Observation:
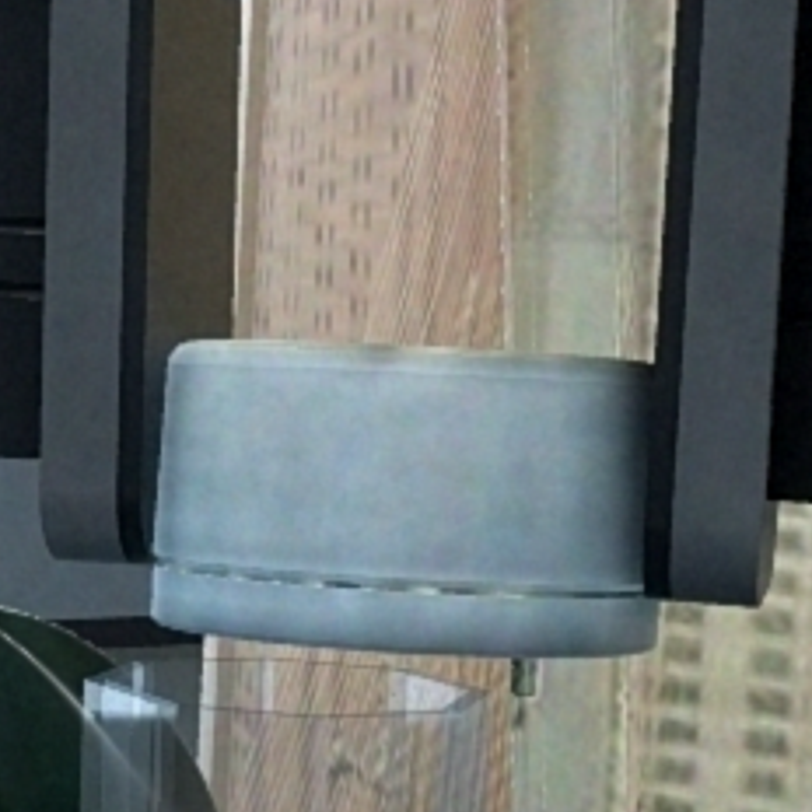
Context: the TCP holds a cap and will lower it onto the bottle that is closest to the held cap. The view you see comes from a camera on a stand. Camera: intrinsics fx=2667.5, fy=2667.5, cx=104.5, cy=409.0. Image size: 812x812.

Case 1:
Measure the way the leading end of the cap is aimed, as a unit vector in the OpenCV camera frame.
[-0.05, 1.00, 0.00]

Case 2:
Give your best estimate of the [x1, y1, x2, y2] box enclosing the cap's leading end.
[151, 611, 657, 660]

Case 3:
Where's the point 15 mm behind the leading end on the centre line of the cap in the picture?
(413, 395)

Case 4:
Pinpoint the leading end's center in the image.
(402, 633)

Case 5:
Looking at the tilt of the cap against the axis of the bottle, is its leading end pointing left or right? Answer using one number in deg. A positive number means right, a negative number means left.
0

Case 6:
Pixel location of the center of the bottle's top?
(290, 685)

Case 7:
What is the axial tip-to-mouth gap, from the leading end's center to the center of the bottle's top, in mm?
4.2 mm

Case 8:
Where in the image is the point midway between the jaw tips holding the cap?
(420, 463)

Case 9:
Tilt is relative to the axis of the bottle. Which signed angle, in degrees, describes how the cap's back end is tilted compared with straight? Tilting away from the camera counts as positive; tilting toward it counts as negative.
+3°

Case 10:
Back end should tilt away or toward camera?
toward

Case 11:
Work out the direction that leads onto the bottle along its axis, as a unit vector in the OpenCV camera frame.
[-0.04, 1.00, 0.05]

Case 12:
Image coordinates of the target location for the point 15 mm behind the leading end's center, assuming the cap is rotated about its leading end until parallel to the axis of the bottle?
(412, 395)

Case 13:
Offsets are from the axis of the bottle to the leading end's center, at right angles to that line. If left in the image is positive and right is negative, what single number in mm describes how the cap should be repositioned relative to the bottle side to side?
+7.0 mm

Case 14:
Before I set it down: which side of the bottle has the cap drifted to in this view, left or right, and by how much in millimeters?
Right, 7.0 millimeters

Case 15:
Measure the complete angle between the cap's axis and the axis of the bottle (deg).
3°
